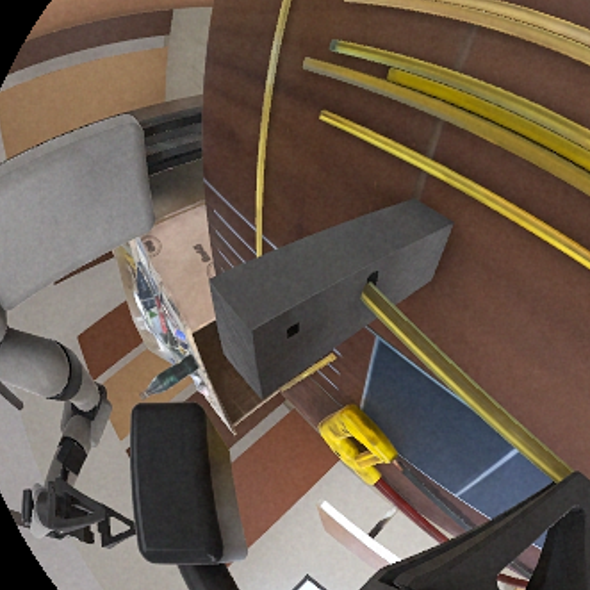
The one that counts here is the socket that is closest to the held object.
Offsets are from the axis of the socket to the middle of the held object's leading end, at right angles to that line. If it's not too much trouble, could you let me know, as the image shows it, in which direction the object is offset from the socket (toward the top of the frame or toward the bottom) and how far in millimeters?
Toward the bottom of the frame, 4.1 mm

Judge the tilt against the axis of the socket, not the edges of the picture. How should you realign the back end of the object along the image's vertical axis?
Tilt it up

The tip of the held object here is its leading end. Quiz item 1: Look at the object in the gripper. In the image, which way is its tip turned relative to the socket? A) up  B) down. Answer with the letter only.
A

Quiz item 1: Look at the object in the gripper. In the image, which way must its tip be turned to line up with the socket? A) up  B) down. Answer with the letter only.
B
